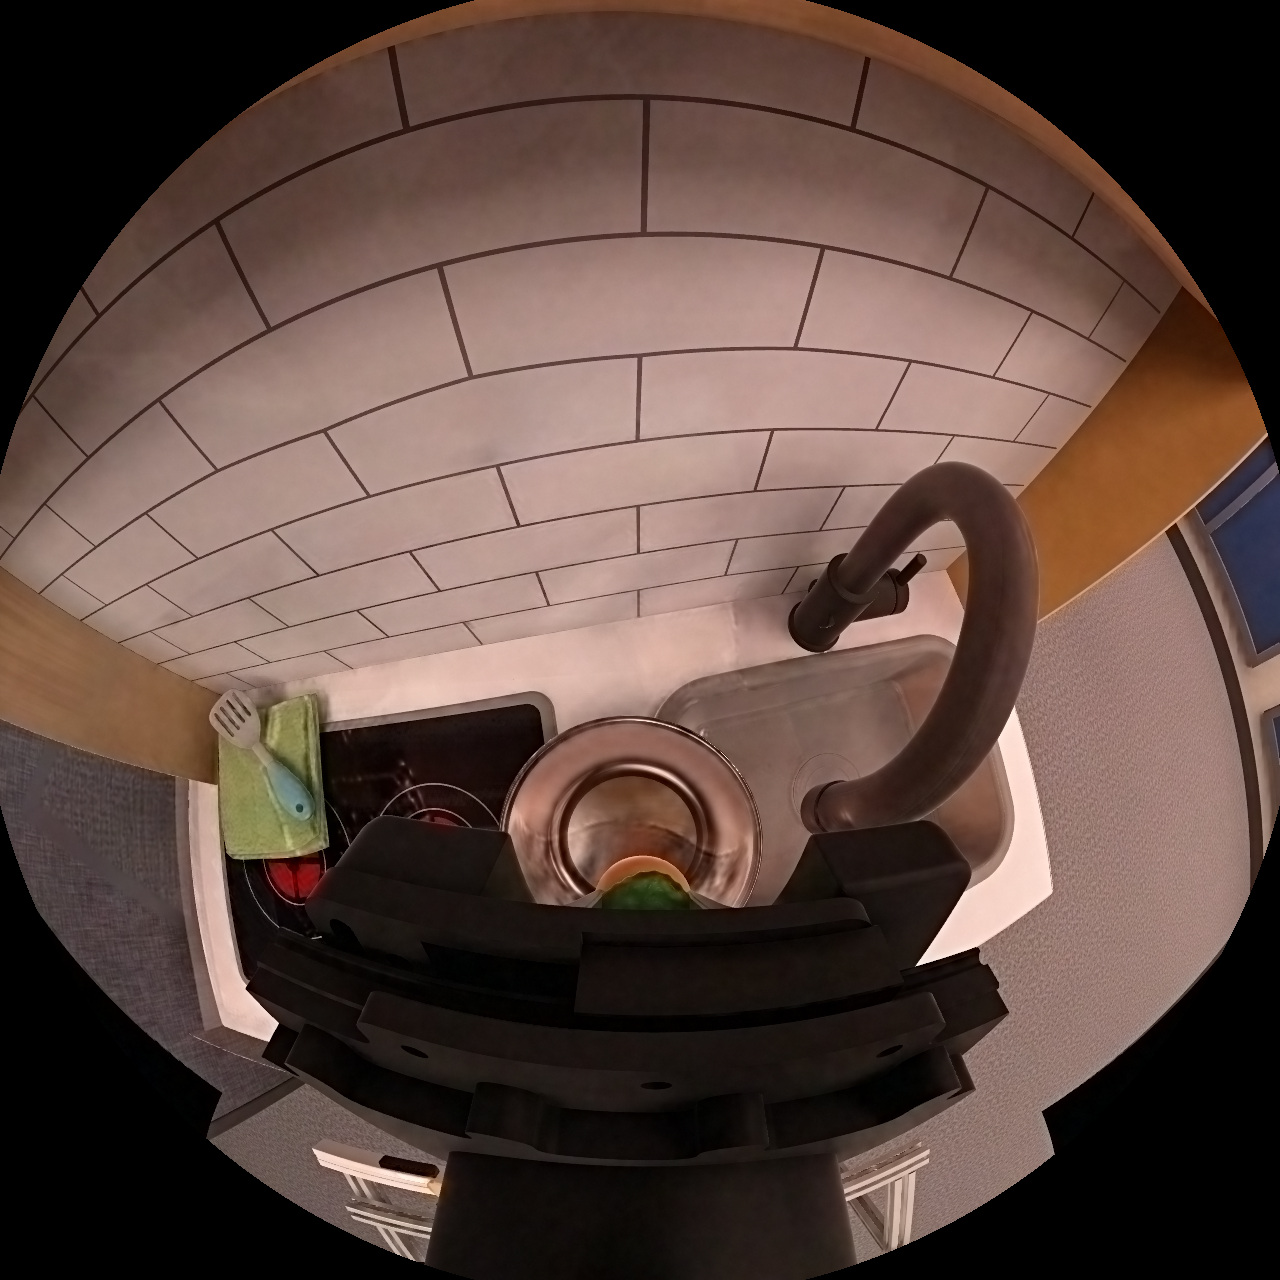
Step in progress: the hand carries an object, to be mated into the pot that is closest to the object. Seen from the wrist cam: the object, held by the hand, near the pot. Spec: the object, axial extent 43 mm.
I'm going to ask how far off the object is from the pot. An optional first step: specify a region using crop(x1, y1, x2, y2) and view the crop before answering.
crop(440, 610, 930, 1100)
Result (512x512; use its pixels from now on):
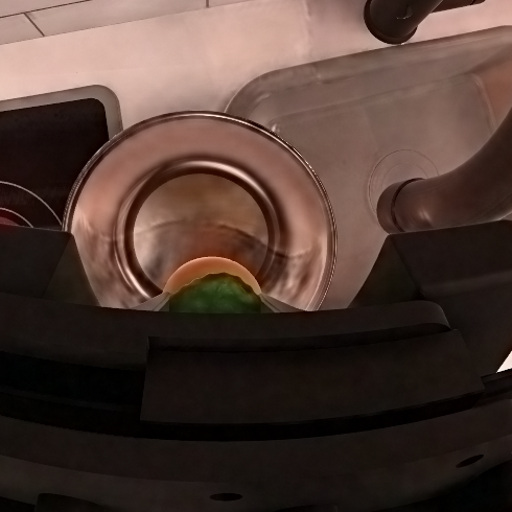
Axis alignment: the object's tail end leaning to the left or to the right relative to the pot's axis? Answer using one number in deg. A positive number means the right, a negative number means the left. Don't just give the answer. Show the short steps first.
Leading end at x=212, y=301
20 mm back along its center line: x=212, y=310
If it were straight, that would be at x=213, y=311
The difference has a component of 1.2 px to the left
At about 2.93 px/mm, that's 1.2 / 2.93 = 0.4 mm
Its tail end leans asin(0.4 / 20) = 1° that way, so its leading end points to the right
=> -1
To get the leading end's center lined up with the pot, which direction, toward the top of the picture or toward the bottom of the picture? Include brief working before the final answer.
Leading end at x=212, y=301, pot at x=197, y=243
Gap along the axis ≈ 18.7 mm
Pushed straight in, it lands at x=211, y=293
Its miss has a component of 50.4 px toward the bottom of the picture
Scale that way ≈ 2.27 px/mm
Offset = 50.4 / 2.27 = 22.2 mm
=> Up
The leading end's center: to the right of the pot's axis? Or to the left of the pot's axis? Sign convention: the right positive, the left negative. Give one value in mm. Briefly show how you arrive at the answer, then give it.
Leading end at x=212, y=301, pot at x=197, y=243
Gap along the axis ≈ 18.7 mm
Pushed straight in, it lands at x=211, y=293
Its miss has a component of 13.3 px to the right
Scale that way ≈ 2.38 px/mm
Offset = 13.3 / 2.38 = 5.6 mm
=> 5.6
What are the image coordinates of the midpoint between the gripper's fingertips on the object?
x=211, y=303
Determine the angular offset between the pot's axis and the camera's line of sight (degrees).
3°
